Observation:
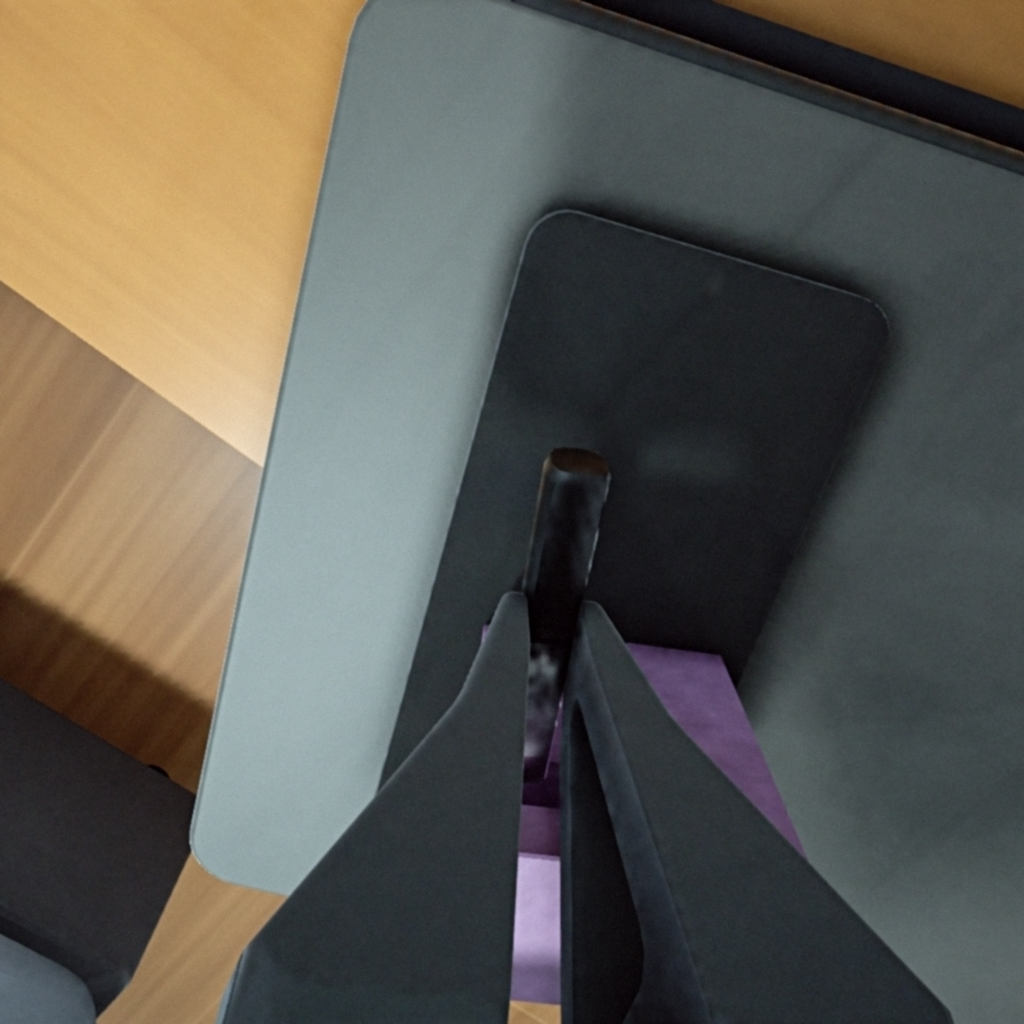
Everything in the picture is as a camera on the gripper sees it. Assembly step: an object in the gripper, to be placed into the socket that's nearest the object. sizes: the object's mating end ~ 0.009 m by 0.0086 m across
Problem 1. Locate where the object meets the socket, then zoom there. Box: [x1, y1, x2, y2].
[380, 590, 650, 860]
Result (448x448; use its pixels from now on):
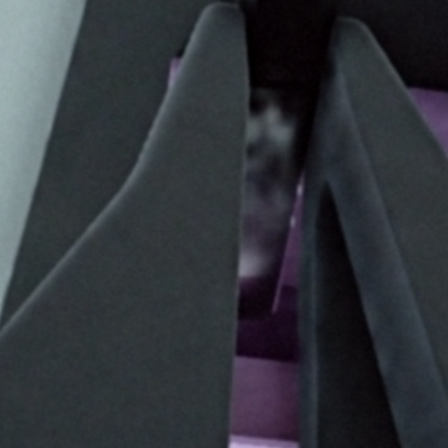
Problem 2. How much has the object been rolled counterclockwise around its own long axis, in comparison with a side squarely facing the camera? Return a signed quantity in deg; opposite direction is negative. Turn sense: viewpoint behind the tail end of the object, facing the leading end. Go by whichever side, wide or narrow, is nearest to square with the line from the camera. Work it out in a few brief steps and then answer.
Across its leading end, its midline runs from (191, 292) to (271, 294)
Square to the camera, that would run from (192, 284) to (271, 301)
So it's rolled about 14° counterclockwise
Answer: 14
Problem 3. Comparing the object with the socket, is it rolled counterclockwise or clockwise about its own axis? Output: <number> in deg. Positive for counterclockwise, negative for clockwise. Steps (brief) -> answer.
Across its leading end, its midline runs from (191, 292) to (271, 294)
Matched to the socket, that would run from (191, 288) to (271, 297)
So it's rolled about 6° counterclockwise
Answer: 6
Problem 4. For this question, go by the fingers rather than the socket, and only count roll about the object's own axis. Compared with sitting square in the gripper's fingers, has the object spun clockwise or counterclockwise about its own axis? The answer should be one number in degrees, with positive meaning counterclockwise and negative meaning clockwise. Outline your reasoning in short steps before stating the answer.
Across its leading end, its midline runs from (191, 292) to (271, 294)
Square in the fingers, that would run from (191, 288) to (271, 297)
So it's rolled about 6° counterclockwise
Answer: 6
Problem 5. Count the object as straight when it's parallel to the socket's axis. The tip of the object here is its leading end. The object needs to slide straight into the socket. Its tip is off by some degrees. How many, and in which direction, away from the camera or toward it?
9 degrees, away from the camera.
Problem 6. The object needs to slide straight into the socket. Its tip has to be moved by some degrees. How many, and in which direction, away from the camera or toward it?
9 degrees, toward the camera.
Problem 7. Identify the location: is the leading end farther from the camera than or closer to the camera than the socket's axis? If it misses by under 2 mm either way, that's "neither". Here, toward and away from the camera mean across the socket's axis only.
neither
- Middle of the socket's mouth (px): (262, 319)
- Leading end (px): (231, 293)
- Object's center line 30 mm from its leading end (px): (274, 71)
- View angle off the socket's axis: 51°
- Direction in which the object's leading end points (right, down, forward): [-0.13, 0.85, 0.51]
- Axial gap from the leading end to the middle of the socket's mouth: 1.2 mm
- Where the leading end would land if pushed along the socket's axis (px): (230, 302)
